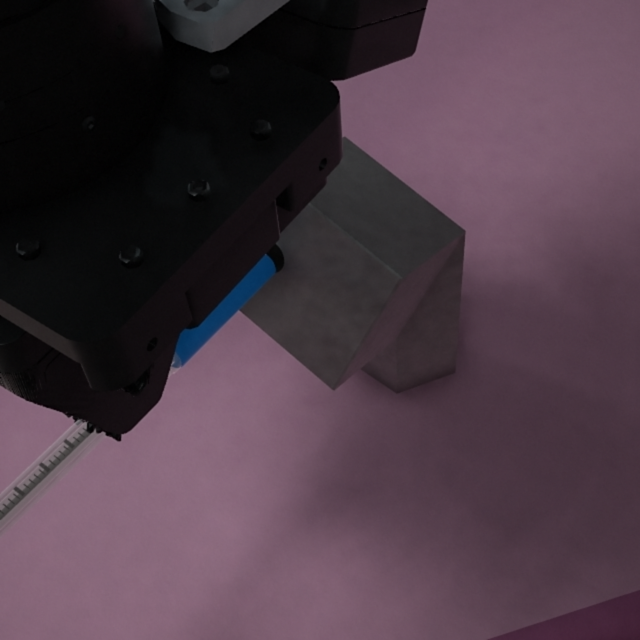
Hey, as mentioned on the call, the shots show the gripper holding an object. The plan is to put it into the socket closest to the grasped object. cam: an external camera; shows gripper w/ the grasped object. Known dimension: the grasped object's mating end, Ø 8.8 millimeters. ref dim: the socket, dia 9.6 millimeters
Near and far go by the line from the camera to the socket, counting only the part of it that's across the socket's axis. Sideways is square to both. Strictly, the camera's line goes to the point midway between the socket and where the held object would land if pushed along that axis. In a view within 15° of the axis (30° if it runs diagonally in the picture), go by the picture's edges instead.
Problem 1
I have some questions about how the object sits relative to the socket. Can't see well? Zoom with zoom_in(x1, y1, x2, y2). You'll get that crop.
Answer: zoom_in(190, 230, 330, 370)
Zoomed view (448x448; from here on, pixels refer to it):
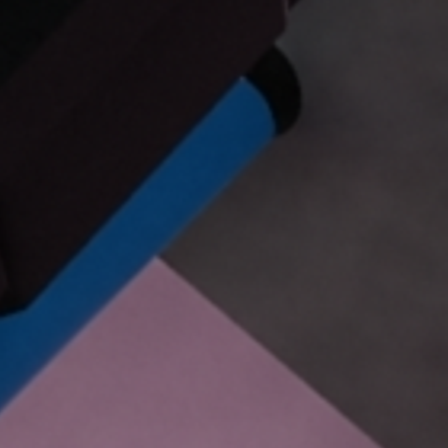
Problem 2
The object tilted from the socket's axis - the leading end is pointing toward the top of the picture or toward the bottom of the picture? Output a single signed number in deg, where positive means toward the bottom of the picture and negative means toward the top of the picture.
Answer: -10
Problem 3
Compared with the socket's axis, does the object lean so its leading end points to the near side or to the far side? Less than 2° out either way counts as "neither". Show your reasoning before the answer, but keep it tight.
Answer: If it were straight, the object would be seen about 43° from end-on
It's seen about 57° from end-on
Its tail end leans 57 - 43 = 14° to the far side, so its leading end points to the near side
Answer: near side
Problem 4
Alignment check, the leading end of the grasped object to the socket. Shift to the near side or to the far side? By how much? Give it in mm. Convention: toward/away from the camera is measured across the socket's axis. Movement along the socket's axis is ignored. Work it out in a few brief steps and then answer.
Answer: Leading end at x=243, y=102, socket at x=255, y=85
Gap along the axis ≈ 0.9 mm
Pushed straight in, it lands at x=249, y=99
Its miss has a component of 12.3 px to the far side
Scale that way ≈ 8.49 px/mm
Offset = 12.3 / 8.49 = 1.4 mm
Answer: near side, 1.4 mm
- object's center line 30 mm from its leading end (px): x=20, y=316
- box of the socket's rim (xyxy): [210, 32, 301, 137]
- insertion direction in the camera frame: [0.54, -0.40, 0.74]
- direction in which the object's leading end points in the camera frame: [0.58, -0.61, 0.54]
